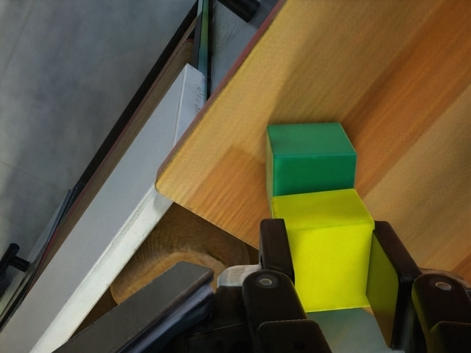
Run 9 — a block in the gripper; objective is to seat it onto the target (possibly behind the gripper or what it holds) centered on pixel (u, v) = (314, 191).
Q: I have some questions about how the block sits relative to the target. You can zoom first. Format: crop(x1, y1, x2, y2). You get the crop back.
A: crop(210, 140, 410, 340)
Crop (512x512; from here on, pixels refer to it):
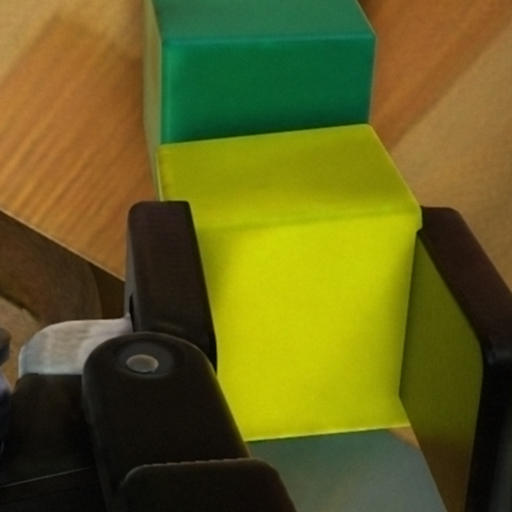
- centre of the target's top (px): (266, 132)
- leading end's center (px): (269, 230)
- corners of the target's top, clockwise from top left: (163, 42), (378, 34), (361, 215), (161, 223)
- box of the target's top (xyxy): [161, 34, 378, 223]
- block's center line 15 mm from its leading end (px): (285, 278)
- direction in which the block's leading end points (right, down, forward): [0.01, -0.31, 0.95]
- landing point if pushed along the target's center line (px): (260, 201)
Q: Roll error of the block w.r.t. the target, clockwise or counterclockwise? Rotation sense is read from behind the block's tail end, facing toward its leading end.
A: counterclockwise
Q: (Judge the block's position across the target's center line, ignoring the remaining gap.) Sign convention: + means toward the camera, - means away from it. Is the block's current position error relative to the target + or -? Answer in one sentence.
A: The error is -.
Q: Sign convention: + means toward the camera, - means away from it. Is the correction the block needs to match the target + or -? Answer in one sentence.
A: The correction is +.
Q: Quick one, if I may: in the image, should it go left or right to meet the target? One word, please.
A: right
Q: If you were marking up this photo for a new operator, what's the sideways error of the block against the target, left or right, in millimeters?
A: Left, 3.7 mm
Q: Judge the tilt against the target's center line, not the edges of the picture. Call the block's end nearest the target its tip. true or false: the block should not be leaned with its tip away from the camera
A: true
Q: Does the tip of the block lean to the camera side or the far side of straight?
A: It leans to the far side, by 10°.
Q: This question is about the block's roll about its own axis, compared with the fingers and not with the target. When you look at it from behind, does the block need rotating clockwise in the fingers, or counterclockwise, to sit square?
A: clockwise
